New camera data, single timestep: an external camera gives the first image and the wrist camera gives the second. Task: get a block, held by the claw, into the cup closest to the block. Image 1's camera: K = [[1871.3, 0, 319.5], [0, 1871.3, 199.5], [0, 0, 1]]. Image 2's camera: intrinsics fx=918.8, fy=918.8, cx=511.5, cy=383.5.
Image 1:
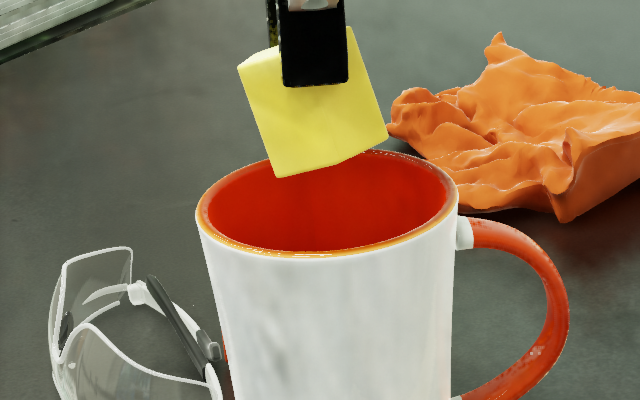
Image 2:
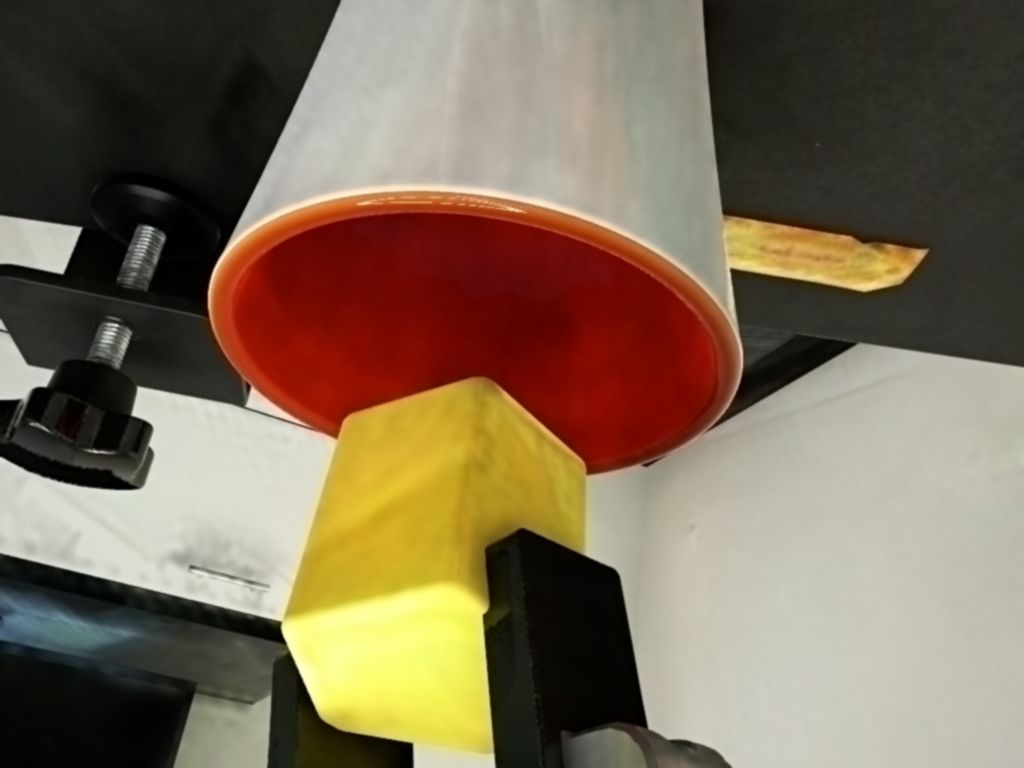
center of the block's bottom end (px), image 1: (331, 156)
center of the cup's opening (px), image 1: (326, 197)
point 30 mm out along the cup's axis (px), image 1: (319, 116)
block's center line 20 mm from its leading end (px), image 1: (311, 100)
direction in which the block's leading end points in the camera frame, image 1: [0.33, 0.93, 0.17]
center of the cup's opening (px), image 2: (472, 374)
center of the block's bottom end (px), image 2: (460, 467)
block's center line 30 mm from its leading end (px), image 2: (437, 619)
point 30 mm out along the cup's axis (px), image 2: (446, 539)
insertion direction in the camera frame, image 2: [0.11, -0.86, 0.49]
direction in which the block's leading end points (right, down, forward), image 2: [0.07, -0.65, 0.76]
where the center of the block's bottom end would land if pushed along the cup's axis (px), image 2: (472, 384)
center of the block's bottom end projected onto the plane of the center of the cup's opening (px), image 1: (335, 199)
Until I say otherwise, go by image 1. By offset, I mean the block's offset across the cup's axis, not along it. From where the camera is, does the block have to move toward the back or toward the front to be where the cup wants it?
back
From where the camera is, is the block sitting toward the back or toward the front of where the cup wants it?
front
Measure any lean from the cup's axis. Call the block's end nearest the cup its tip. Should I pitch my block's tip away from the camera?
Yes.
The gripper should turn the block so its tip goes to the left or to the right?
So the tip goes to the left.
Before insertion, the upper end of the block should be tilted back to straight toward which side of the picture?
Right
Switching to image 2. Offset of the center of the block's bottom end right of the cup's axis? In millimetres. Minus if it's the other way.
0.4
